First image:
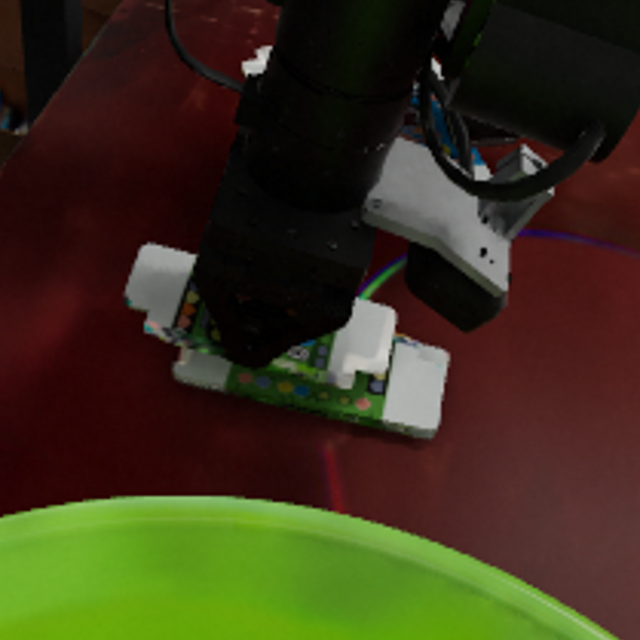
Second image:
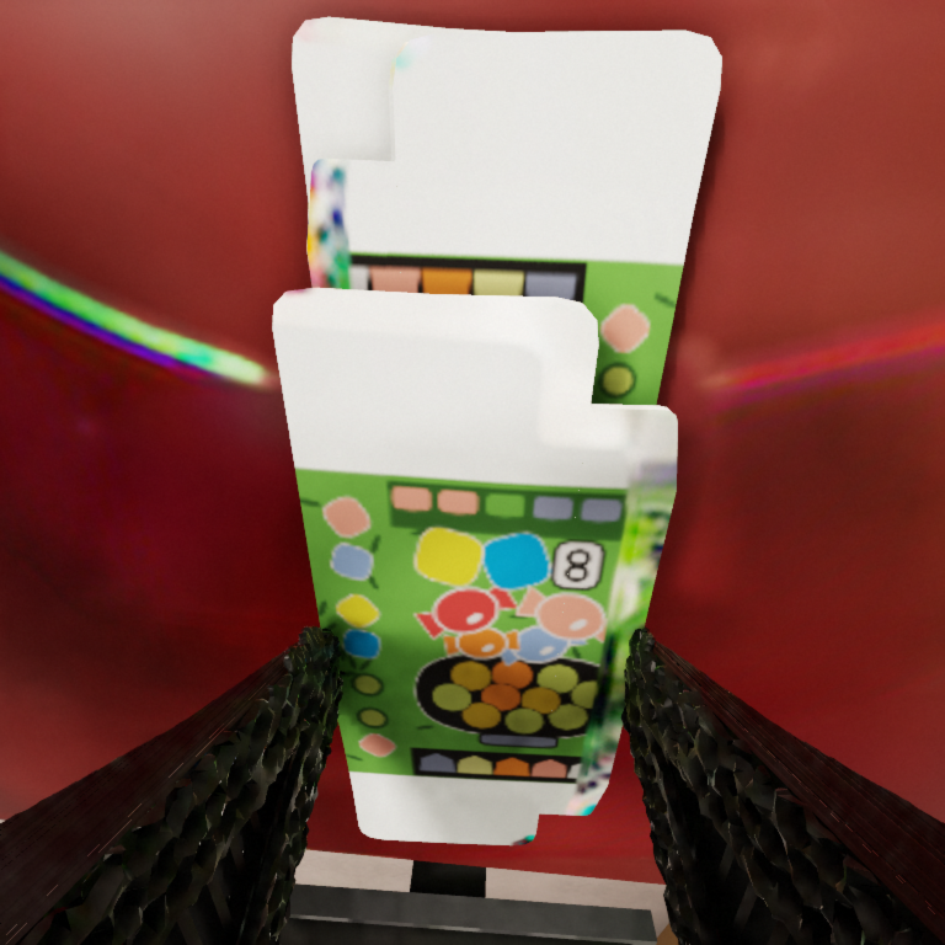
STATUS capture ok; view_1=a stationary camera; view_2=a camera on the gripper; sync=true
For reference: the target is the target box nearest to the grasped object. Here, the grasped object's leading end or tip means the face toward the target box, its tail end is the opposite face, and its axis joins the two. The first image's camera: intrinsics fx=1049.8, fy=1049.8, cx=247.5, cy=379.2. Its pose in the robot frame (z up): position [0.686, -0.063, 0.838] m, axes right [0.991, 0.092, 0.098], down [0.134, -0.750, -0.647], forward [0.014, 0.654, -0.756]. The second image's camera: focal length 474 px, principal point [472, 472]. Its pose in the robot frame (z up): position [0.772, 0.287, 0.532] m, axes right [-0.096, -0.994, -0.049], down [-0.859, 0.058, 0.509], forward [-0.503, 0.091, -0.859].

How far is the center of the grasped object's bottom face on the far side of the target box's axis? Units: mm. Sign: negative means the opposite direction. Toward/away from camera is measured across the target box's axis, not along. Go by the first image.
1

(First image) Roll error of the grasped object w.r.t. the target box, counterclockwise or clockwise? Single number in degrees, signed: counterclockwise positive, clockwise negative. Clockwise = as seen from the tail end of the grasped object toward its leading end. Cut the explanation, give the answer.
1

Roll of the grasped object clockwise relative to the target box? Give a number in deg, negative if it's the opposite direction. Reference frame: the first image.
-1

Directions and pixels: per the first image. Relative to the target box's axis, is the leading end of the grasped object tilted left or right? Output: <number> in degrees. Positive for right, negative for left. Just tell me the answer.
-4

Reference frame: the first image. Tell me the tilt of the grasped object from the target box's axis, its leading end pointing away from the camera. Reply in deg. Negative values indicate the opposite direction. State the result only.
1
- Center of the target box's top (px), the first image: [313, 357]
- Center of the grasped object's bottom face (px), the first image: [259, 318]
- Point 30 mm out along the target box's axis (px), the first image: [322, 316]
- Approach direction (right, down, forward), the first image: [-0.10, 0.65, 0.76]
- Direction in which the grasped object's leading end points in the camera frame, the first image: [-0.17, 0.62, 0.76]
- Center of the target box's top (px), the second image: [486, 469]
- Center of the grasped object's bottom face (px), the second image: [479, 648]
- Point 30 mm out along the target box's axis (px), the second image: [481, 573]
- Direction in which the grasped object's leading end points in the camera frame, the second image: [0.04, -0.44, 0.90]
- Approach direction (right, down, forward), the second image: [0.05, -0.51, 0.86]
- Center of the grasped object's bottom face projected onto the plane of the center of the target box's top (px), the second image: [482, 580]
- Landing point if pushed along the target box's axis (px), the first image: [255, 344]
